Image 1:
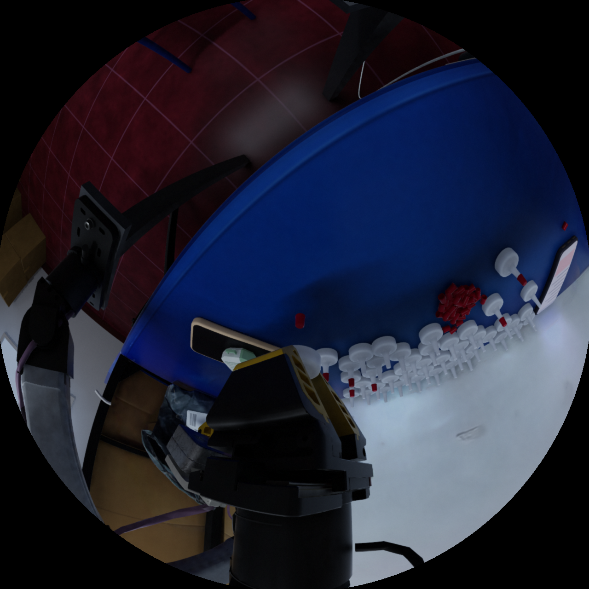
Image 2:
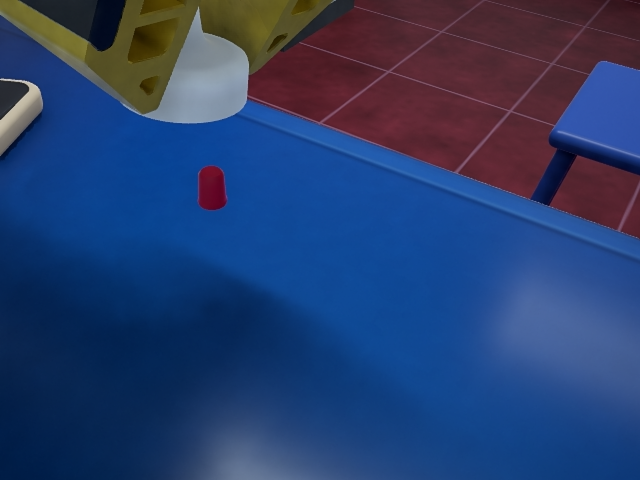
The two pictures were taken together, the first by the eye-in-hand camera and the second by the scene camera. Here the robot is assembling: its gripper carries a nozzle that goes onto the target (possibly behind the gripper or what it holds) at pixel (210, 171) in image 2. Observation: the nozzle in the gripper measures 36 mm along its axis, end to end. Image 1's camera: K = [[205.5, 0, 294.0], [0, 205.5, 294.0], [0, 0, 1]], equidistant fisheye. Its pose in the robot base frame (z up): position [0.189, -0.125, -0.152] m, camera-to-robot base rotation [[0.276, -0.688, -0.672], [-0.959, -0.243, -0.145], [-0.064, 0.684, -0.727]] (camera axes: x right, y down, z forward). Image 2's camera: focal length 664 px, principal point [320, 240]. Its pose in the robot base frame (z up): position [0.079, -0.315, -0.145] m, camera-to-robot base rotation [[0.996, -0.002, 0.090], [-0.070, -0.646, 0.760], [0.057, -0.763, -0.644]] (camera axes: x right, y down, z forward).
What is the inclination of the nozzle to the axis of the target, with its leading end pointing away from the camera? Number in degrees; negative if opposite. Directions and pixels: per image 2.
-4
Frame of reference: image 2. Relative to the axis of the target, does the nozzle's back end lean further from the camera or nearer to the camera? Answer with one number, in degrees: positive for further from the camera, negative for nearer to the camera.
4
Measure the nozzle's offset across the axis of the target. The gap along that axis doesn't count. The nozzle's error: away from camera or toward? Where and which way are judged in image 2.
Toward the camera.
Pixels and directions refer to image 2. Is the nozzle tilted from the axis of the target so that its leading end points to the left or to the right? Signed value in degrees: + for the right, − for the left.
-5
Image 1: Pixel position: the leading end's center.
[299, 358]
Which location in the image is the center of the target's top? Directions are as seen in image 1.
[299, 326]
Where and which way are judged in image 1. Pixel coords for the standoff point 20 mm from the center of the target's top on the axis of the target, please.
[298, 347]
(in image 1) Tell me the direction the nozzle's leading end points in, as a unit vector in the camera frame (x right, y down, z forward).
[0.11, -0.61, 0.78]
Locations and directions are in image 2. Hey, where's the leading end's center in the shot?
[182, 94]
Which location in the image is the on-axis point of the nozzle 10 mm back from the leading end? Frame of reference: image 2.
[183, 56]
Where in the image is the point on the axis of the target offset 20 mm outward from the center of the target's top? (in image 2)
[207, 107]
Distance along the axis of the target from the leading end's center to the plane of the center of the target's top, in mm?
25 mm
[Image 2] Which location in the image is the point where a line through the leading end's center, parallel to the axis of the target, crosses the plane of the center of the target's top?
[189, 176]
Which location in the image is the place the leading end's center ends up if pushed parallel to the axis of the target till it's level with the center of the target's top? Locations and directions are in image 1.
[300, 331]
